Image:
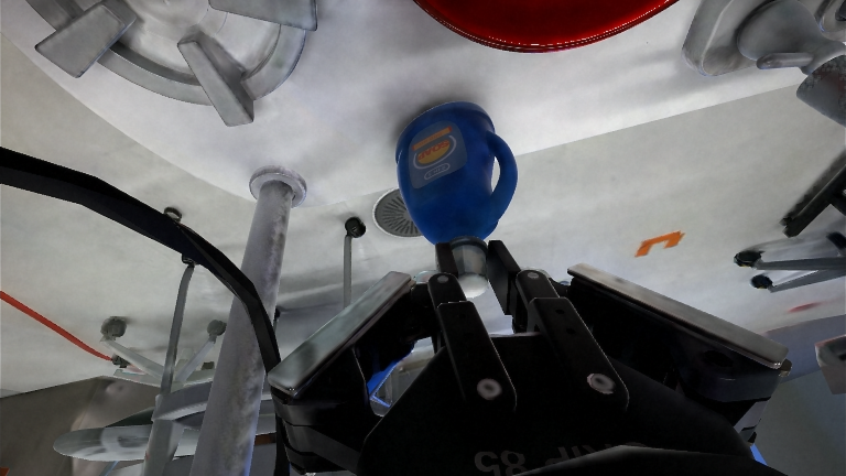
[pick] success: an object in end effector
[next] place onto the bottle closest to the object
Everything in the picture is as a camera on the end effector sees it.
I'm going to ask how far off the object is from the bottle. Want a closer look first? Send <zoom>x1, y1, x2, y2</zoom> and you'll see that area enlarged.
<zoom>400, 190, 520, 310</zoom>
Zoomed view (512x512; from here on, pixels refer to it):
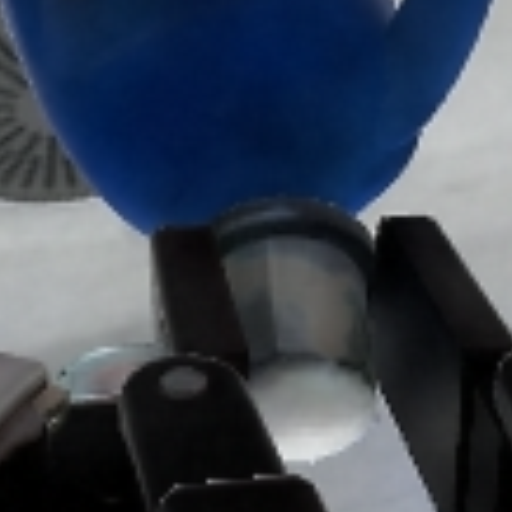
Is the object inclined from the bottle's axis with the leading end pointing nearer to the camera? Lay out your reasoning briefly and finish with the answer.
Leading end at (278, 269)
20 mm back along its center line: (292, 388)
If it were straight, that would be at (308, 405)
The difference has a component of 16.9 px nearer to the camera
At about 3.98 px/mm, that's 16.9 / 3.98 = 4.2 mm
Its tail end leans asin(4.2 / 20) = 12° that way, so its leading end points further from the camera
So: no
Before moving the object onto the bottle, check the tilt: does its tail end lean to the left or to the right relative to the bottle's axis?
left
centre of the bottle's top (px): (264, 208)
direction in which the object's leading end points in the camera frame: [0.01, -0.67, 0.75]
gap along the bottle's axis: 10.4 mm
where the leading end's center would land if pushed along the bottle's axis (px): (264, 205)
